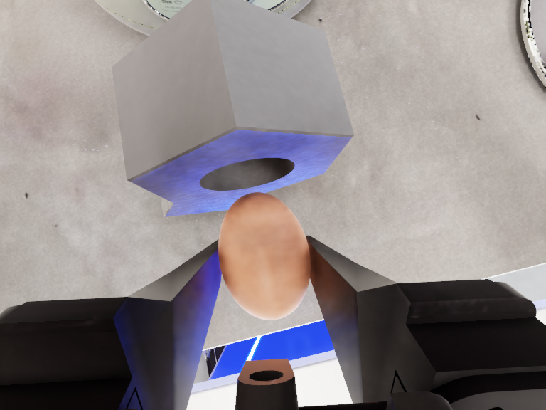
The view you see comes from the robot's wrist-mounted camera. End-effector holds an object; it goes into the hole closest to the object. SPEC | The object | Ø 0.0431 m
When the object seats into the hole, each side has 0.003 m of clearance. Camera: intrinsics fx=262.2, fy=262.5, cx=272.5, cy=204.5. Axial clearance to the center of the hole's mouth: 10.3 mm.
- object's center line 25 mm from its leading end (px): [262, 243]
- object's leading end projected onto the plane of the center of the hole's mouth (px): [246, 172]
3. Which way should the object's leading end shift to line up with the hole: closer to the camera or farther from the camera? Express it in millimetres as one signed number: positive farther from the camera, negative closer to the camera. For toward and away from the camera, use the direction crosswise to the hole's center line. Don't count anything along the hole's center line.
7.3
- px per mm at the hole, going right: 1.9
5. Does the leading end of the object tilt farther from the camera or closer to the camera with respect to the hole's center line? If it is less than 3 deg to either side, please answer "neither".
closer
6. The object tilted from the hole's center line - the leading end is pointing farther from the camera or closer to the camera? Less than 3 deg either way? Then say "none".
closer
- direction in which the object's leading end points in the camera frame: [-0.21, -0.98, -0.03]
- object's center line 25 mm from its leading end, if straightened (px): [261, 244]
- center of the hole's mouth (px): [248, 176]
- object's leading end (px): [251, 192]
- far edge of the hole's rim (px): [250, 187]
